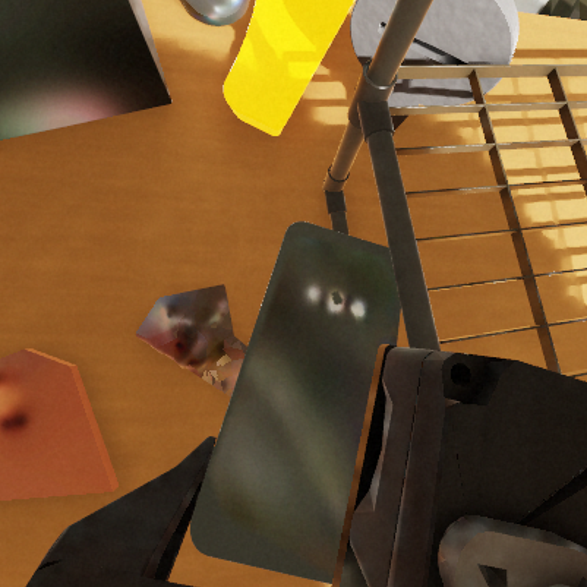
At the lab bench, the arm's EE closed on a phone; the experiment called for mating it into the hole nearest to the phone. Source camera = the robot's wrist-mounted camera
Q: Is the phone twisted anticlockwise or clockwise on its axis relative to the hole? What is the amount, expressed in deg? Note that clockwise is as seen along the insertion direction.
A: 0°
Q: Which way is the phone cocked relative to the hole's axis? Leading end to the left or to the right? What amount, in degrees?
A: 9° left
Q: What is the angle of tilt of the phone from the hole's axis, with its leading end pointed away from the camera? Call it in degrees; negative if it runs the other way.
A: 16
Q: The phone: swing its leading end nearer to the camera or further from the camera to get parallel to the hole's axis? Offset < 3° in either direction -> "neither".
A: nearer
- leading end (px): (347, 238)
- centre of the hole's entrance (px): (424, 49)
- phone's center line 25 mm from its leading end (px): (339, 276)
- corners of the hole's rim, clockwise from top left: (381, 21), (474, 66), (466, 75), (377, 32)
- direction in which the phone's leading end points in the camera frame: [0.21, -0.81, 0.55]
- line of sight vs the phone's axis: 57°
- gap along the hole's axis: 150.8 mm
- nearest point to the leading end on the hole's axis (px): (342, 236)
